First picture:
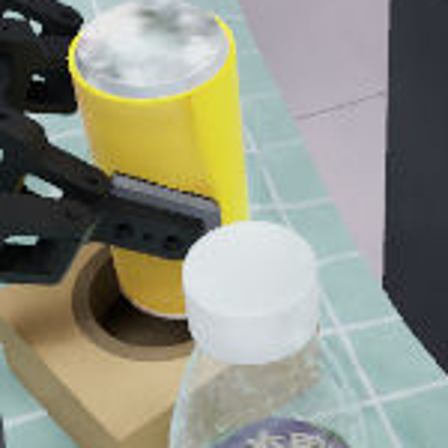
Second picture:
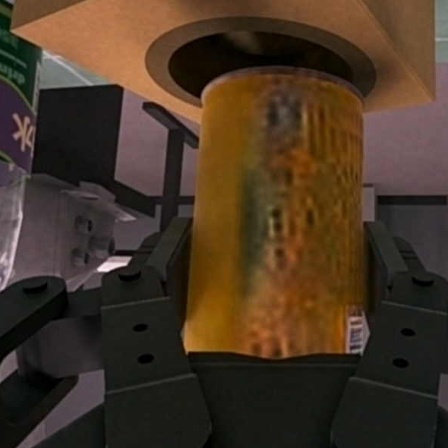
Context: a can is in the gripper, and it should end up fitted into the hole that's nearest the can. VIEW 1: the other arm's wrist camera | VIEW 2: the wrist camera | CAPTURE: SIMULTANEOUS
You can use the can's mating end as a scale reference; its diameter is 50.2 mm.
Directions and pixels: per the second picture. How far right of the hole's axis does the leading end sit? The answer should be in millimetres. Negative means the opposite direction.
+7
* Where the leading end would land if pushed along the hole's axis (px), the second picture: (283, 93)
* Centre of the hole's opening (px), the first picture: (163, 289)
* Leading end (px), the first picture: (186, 267)
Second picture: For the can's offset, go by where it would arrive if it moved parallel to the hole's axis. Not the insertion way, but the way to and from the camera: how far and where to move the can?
9 mm closer to the camera
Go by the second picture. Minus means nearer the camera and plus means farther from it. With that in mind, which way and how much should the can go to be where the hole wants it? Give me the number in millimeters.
-9 mm
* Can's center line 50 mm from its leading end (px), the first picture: (170, 166)
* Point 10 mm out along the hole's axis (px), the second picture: (260, 112)
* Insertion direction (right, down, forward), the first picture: [0.00, 0.67, 0.74]
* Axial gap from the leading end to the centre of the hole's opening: 3 mm
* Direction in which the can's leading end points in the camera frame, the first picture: [0.00, 0.68, 0.73]
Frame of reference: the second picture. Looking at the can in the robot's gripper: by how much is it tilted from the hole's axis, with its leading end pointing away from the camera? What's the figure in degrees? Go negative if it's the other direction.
-0.1
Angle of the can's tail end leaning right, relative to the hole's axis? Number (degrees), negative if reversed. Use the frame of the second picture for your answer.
+0.4
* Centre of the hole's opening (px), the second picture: (262, 79)
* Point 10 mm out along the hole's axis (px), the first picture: (160, 271)
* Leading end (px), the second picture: (283, 102)
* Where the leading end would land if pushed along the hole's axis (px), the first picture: (187, 273)
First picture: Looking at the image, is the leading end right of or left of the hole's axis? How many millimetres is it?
Right, 9 mm
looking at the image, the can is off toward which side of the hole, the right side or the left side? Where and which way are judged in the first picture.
the right side
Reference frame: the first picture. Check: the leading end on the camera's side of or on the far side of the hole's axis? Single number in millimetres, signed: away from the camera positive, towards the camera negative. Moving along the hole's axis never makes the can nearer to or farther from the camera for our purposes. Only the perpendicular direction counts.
+6
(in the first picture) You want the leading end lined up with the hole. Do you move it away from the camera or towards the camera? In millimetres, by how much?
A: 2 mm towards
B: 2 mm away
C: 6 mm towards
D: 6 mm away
C
